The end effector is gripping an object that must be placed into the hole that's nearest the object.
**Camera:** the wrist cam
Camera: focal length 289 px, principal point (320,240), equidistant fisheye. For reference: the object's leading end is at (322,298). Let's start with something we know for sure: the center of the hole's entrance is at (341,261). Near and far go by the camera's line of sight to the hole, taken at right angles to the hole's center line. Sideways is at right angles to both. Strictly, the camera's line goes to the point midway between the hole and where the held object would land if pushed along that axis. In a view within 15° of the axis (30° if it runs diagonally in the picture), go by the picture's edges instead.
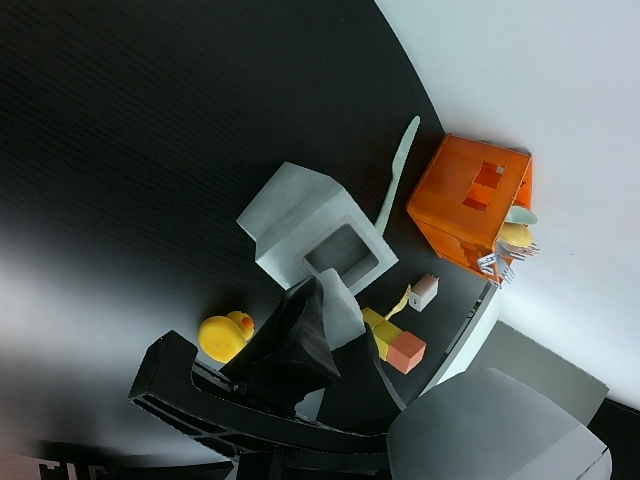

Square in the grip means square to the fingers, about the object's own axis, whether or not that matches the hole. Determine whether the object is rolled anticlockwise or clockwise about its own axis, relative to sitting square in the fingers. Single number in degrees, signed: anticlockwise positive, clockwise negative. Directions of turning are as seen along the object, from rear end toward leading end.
-9

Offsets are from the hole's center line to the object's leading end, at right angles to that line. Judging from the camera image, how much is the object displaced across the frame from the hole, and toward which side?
19 mm toward the left

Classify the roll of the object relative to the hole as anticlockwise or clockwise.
clockwise

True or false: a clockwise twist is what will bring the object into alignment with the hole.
False

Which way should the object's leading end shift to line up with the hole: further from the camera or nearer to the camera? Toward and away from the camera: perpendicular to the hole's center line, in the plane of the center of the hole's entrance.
nearer

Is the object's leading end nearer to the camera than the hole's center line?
no

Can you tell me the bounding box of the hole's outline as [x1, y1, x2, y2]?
[298, 220, 380, 298]

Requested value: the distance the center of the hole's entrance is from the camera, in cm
17.3 cm

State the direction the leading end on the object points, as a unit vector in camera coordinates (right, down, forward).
[-0.12, -0.42, 0.90]

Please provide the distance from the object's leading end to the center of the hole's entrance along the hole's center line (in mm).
8 mm

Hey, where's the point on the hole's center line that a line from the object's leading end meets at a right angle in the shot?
(344,267)

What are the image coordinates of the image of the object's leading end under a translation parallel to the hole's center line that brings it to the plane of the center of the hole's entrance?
(319,290)

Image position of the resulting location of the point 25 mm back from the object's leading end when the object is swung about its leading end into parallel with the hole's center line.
(331,323)
